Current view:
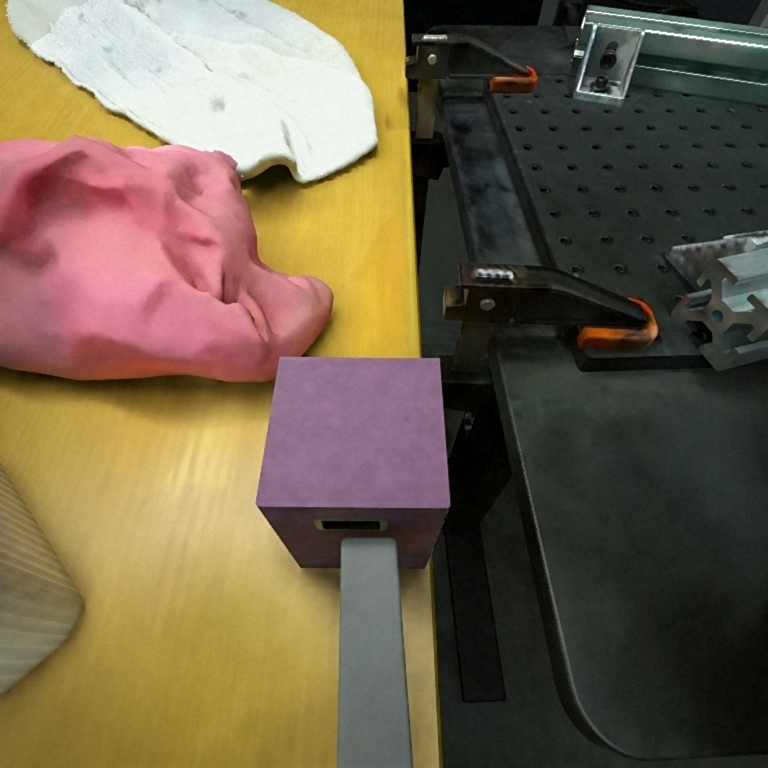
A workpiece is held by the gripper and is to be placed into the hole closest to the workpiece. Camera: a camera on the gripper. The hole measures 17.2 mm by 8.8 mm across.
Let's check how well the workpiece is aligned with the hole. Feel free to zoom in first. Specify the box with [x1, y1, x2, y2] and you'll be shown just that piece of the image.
[200, 478, 490, 768]
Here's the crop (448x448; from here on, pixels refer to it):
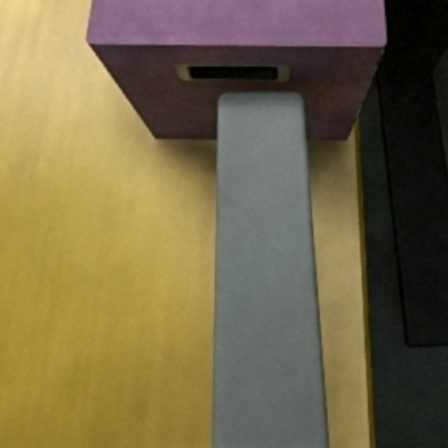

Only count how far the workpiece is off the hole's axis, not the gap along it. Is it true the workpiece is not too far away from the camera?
No

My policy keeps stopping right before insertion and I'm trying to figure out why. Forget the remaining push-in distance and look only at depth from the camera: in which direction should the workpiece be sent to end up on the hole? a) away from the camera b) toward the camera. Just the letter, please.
b

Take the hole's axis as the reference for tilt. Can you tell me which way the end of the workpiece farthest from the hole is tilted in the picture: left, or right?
Right

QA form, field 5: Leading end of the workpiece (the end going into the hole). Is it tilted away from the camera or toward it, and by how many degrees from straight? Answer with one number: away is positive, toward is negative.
16°

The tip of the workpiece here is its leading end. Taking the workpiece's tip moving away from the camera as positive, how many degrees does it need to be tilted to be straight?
-16°

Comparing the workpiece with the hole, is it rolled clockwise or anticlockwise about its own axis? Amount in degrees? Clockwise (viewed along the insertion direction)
3° anticlockwise

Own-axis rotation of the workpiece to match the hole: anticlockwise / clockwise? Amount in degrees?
3° clockwise

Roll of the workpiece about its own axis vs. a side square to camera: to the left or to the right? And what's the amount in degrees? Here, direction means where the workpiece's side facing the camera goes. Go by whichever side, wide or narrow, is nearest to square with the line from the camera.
3° left

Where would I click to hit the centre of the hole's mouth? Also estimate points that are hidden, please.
(233, 73)

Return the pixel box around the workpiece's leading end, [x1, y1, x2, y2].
[218, 84, 300, 111]

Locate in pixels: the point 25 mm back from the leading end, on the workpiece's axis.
(263, 235)

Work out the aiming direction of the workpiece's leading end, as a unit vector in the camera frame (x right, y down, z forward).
[-0.05, -0.65, 0.76]

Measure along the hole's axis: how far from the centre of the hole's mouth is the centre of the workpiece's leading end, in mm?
3.3 mm

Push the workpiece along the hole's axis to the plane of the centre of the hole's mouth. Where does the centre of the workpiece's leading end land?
(260, 81)
